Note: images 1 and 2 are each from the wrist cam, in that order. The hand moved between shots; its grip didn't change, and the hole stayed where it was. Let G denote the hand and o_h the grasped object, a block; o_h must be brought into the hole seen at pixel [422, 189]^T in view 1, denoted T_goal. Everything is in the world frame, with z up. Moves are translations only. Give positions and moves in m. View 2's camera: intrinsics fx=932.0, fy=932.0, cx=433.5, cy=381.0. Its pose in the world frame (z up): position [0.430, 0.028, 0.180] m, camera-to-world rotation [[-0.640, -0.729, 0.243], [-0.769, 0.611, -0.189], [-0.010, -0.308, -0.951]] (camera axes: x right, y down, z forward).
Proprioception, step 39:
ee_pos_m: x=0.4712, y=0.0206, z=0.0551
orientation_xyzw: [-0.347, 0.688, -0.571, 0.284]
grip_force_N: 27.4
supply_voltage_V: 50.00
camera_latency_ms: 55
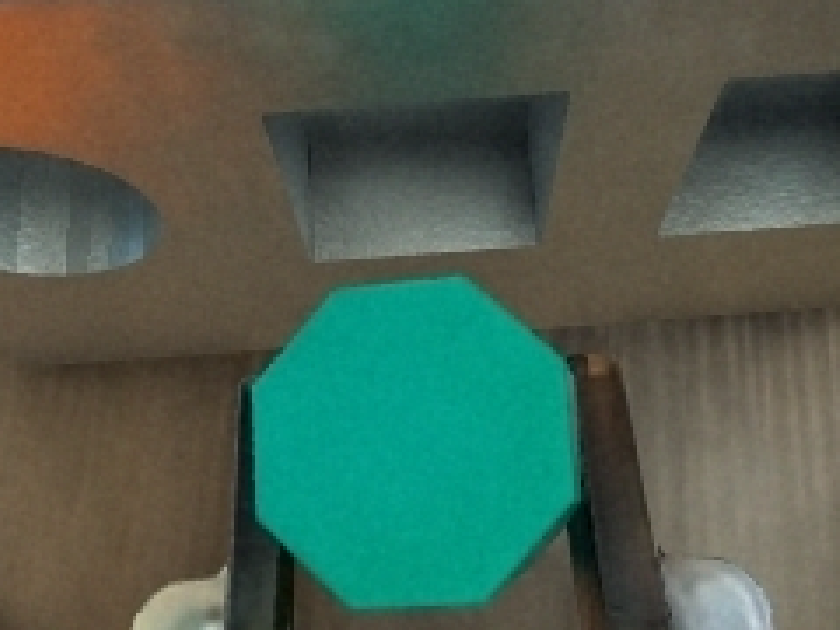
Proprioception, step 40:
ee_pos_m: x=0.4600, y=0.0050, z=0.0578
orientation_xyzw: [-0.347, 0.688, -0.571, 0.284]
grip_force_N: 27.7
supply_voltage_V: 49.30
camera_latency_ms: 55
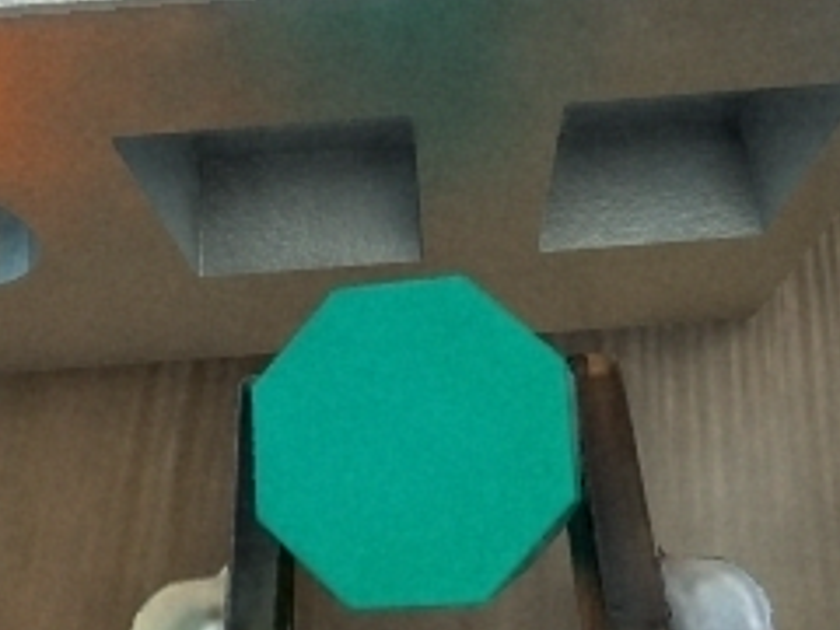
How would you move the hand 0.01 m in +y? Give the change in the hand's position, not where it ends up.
x=0.0000, y=0.0100, z=0.0000
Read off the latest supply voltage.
49.30 V
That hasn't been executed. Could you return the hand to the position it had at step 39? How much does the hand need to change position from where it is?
x=0.0112, y=0.0156, z=-0.0027
